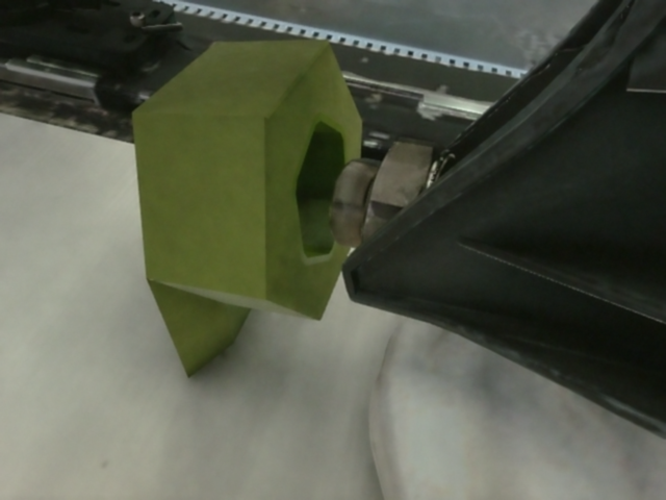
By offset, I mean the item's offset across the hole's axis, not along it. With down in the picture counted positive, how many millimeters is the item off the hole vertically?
2 mm

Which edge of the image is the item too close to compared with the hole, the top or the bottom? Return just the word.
bottom

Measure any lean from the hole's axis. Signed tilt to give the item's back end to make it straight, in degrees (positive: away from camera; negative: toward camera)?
+5°

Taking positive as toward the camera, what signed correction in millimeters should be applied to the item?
-4 mm

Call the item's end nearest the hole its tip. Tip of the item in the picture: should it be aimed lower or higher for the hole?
lower

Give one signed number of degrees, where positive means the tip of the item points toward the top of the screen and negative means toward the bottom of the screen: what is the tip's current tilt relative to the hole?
7

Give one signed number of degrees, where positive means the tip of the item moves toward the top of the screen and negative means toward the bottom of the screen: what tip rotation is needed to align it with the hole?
-7
